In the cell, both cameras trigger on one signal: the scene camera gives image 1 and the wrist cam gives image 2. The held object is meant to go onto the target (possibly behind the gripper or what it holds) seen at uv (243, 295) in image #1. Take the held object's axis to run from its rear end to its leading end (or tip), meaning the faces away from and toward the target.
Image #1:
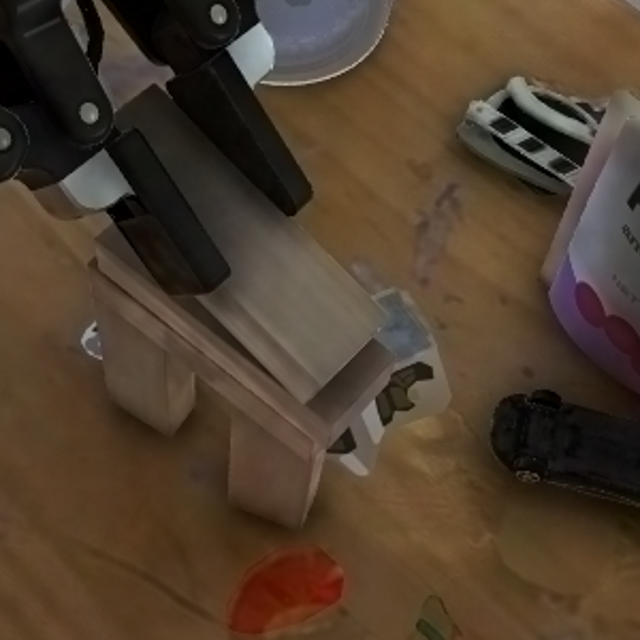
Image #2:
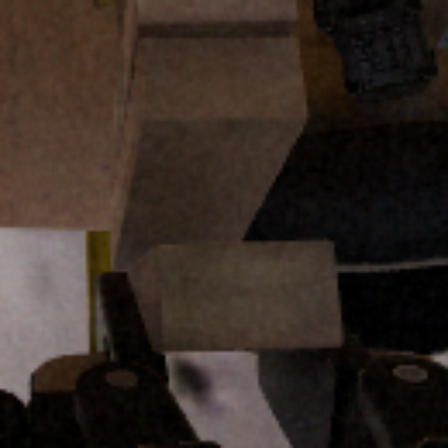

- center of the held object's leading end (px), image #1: [222, 256]
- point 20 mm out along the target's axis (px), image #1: [245, 249]
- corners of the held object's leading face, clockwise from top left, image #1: [69, 172], [145, 114], [371, 338], [303, 406]
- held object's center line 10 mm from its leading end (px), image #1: [231, 238]
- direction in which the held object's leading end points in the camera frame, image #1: [-0.26, 0.32, 0.91]
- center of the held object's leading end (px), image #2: [194, 265]
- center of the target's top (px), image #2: [191, 213]
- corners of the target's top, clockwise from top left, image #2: [141, 119], [313, 118], [224, 276], [108, 276]
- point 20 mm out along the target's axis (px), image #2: [199, 318]
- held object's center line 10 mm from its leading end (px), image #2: [197, 323]
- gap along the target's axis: 12.2 mm
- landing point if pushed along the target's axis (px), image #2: [189, 201]
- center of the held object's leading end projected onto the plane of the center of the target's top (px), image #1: [221, 284]
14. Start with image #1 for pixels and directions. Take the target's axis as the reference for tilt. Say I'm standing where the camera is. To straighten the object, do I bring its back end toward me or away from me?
Away
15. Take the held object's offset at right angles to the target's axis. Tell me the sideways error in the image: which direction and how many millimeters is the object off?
Left, 5.3 mm
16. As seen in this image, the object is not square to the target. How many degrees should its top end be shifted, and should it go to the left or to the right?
11 degrees, to the left
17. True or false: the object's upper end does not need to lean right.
true
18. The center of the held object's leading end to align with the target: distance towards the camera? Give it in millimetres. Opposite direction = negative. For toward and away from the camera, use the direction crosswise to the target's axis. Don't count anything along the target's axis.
+2.9
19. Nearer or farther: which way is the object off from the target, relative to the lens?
Farther
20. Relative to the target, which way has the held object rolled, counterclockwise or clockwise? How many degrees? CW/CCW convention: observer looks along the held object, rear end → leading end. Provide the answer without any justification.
clockwise, 1 deg
